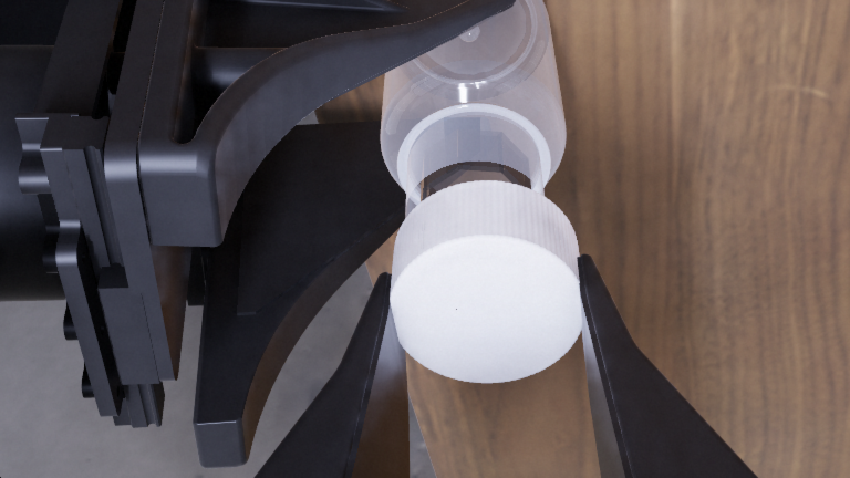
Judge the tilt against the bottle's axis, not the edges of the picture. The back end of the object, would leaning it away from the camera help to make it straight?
Yes
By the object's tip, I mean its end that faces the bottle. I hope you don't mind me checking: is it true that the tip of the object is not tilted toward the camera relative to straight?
Yes
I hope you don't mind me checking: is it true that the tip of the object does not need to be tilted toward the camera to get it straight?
No
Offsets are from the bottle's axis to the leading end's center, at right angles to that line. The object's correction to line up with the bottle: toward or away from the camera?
Away
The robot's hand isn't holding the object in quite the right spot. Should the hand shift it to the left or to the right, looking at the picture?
It should shift it to the left.
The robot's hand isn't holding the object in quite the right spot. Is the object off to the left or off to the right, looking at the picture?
It's off to the right.
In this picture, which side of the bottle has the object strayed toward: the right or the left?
It has strayed toward the right.
